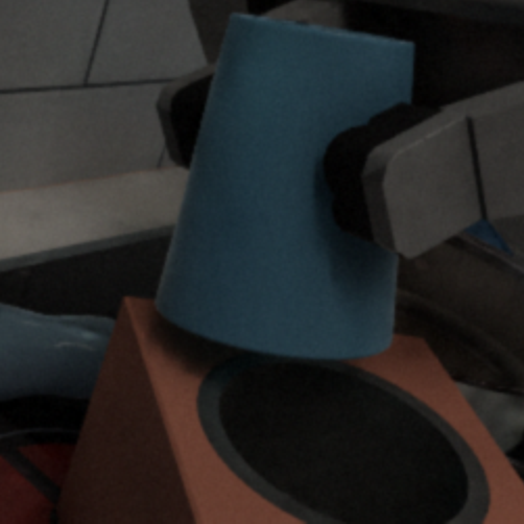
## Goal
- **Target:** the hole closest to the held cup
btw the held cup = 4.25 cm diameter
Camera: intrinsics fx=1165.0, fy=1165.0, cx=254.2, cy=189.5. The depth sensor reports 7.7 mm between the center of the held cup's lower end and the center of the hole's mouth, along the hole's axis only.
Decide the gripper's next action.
Tilt the held cup's top 11° right and 11° towards the camera, pivoting on its lower end. Shift the held cup 19 mm right and 15 mm towards the camera. Then push it straight in.
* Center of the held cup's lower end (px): [273, 319]
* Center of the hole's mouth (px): [344, 439]
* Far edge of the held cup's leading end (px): [293, 293]
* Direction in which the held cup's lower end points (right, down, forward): [-0.16, 0.97, 0.17]
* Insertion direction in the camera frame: [-0.31, 0.88, 0.37]
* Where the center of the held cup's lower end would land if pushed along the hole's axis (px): [259, 355]
